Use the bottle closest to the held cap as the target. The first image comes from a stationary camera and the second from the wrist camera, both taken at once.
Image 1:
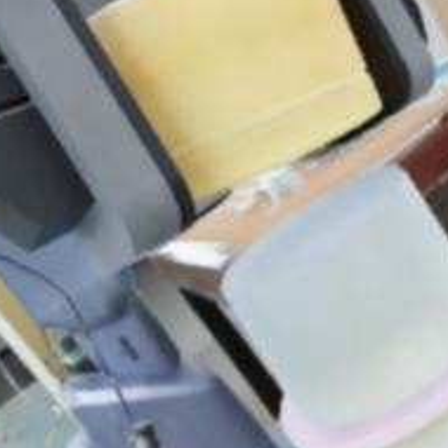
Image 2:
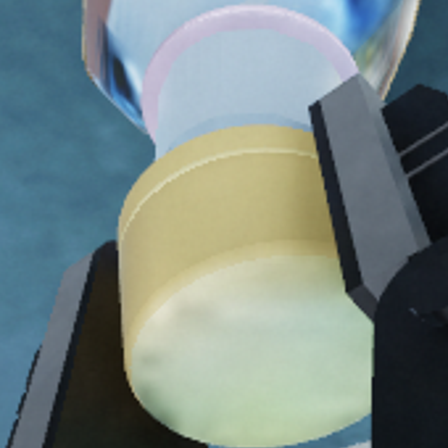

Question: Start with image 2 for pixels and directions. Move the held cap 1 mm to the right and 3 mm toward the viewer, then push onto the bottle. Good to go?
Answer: Not yet. That move goes the wrong way. Swing the held cap's back end 8 deg to the left, pivoting on its leading end. Move the held cap 1 mm to the right and 3 mm away from the viewer. Then guide it straight on.
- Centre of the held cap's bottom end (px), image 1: x=266, y=157
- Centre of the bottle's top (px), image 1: x=312, y=223
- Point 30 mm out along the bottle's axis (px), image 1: x=172, y=12
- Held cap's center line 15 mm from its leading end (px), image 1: x=214, y=46
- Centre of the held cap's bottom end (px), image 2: x=248, y=229
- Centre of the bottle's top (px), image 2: x=252, y=191
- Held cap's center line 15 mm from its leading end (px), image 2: x=265, y=320
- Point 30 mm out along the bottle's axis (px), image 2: x=252, y=378
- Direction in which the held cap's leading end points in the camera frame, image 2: [-0.10, -0.59, 0.80]
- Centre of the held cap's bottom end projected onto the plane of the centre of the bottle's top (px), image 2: x=248, y=177
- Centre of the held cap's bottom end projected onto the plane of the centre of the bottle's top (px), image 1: x=308, y=220
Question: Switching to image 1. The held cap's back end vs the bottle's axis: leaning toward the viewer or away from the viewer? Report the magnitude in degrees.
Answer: Away, 1 deg
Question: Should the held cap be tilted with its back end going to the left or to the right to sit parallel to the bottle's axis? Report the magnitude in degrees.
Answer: Left, 8 deg
